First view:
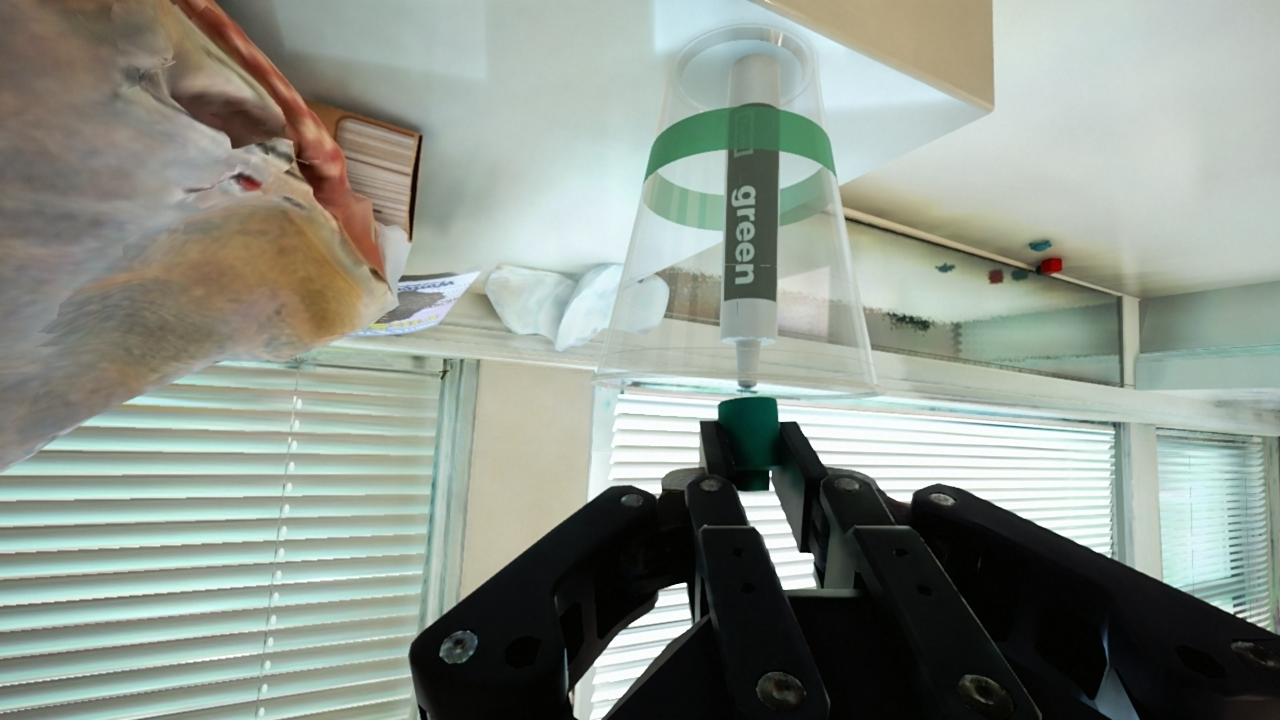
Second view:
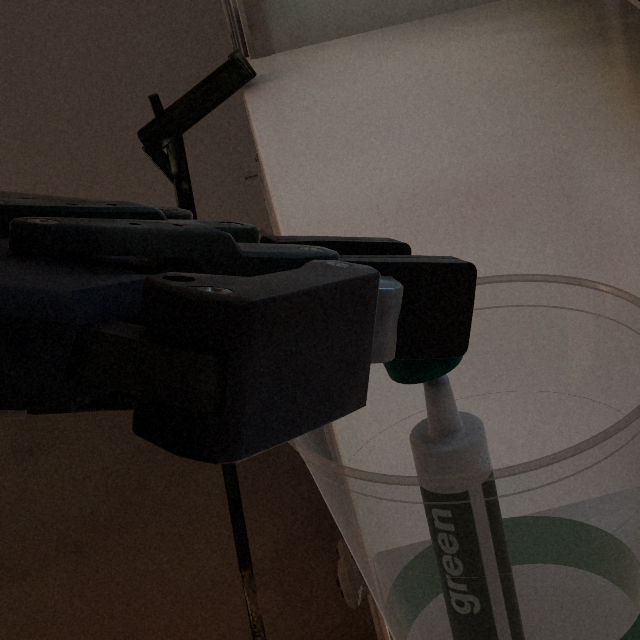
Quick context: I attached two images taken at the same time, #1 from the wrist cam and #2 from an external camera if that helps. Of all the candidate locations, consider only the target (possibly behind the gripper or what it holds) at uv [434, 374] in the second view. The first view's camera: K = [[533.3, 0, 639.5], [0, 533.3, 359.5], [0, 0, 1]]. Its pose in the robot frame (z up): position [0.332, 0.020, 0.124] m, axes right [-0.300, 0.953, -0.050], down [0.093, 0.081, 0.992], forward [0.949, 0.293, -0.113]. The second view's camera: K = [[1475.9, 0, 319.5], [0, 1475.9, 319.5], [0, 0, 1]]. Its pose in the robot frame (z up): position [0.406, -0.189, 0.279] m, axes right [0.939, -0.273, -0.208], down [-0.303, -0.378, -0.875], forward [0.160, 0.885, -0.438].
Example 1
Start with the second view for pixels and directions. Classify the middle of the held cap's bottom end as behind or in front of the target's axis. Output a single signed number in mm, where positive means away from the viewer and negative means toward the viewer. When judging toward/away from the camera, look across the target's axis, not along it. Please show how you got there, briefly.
The second view: leading end at [426, 364], target at [434, 374]
The first view: leading end at [746, 401], target at [746, 390]
Let g be the gap along the axis, d the offset away from the second view's camera, and s the offset to the right in the second view
s ≈ -1.4 mm
In the second view it looks 2.5 mm out along the axis: 0.87 g + 0.48 d = 2.5
In the first view it looks 0.0 mm across the axis (right is positive): 0.73 d - 0.68 s = 0.0
Solving: g = 3.6 mm, d = -1.3 mm
Answer: -1.3

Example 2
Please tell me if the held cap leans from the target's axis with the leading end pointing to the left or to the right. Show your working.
Leading end at [426, 364]
10 mm back along its center line: [411, 329]
If it were straight, that would be at [418, 326]
The difference has a component of 7.1 px to the left
At about 4.42 px/mm, that's 7.1 / 4.42 = 1.6 mm
Its tail end leans asin(1.6 / 10) = 9° that way, so its leading end points to the right
Answer: right
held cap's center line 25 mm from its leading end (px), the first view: [751, 483]
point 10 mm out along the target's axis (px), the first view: [746, 421]
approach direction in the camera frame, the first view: [0.05, -0.99, 0.11]
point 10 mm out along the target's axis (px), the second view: [427, 336]
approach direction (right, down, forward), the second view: [0.21, 0.87, 0.44]
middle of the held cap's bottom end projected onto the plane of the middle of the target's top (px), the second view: [429, 378]
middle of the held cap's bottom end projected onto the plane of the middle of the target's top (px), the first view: [747, 389]

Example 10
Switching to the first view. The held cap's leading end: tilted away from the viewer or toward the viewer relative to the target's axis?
away
